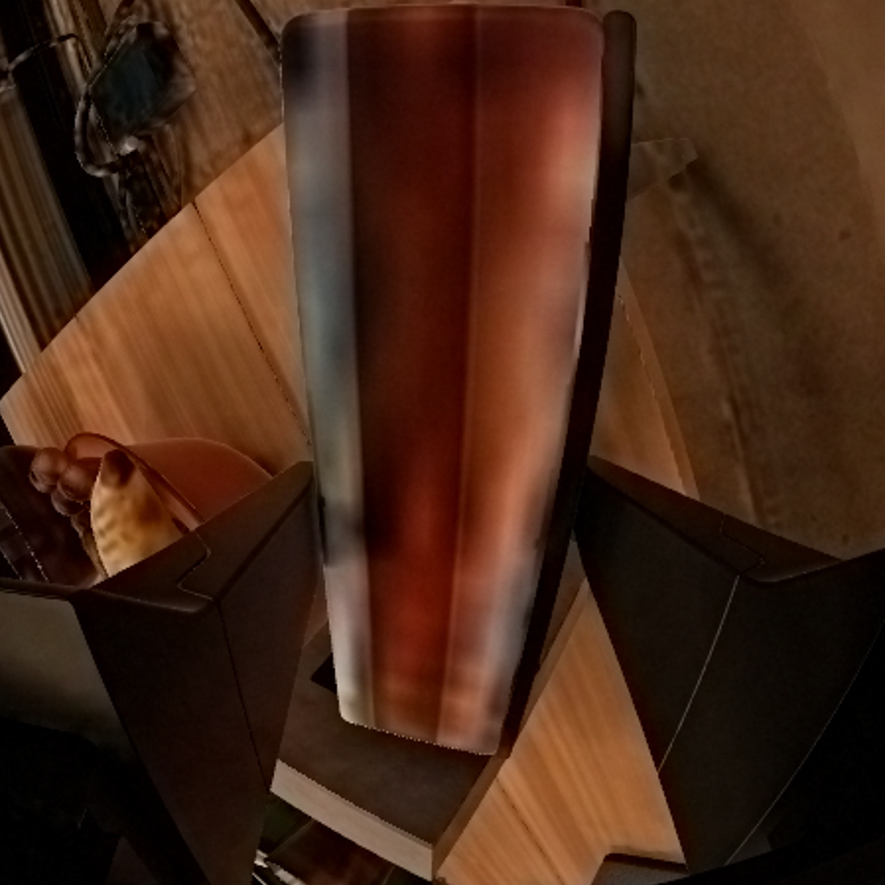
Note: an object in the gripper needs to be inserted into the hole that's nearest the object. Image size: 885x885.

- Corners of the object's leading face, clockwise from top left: (407,573), (542,599), (508,763), (342,722)

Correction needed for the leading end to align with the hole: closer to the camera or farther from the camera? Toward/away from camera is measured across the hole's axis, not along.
Farther

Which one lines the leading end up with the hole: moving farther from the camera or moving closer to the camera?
Farther
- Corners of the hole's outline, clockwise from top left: (415,556), (541,602), (452,750), (308,678)

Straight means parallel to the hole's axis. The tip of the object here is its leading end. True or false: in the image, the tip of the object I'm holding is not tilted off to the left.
False

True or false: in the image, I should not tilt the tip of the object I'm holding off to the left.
True
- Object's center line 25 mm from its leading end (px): (458,594)
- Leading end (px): (452,658)
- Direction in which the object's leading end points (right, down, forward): [0.01, 0.88, 0.48]

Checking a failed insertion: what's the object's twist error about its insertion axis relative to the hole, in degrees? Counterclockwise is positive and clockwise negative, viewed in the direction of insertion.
14°

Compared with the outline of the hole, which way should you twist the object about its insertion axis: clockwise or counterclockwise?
Twist it clockwise.
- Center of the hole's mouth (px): (431,641)
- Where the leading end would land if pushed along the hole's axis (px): (451,675)

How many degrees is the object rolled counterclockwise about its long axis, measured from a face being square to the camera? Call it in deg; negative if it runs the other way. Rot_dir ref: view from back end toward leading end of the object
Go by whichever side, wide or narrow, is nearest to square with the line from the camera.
-9

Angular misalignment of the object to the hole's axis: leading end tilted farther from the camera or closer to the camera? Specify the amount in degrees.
1 deg farther

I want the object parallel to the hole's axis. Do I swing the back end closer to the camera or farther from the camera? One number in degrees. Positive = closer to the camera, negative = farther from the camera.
-1
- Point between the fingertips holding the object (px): (436,487)
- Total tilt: 2 deg
